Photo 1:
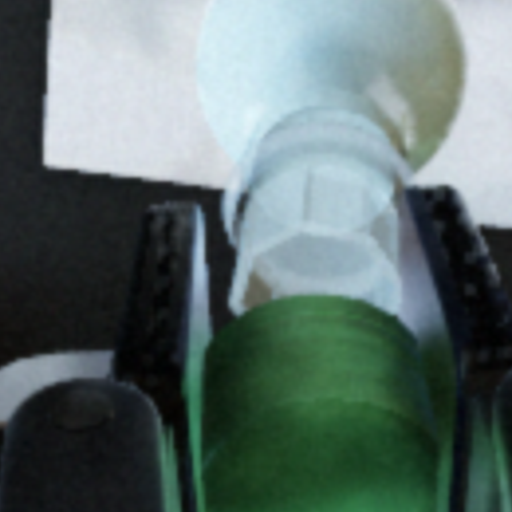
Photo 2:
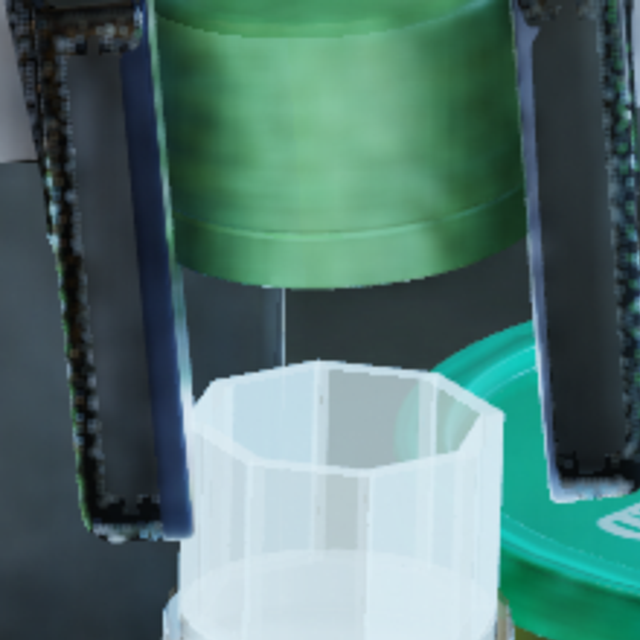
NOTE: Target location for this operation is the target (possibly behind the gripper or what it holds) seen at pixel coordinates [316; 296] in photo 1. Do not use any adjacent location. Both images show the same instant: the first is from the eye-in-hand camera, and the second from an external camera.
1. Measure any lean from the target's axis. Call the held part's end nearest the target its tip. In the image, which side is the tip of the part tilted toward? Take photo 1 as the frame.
Left
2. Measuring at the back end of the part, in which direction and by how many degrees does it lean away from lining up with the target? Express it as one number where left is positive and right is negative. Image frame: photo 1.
-5°
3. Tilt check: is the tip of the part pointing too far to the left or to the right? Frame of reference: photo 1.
left
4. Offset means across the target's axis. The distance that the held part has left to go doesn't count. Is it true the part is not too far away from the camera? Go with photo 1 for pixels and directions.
No
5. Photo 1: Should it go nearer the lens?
Yes
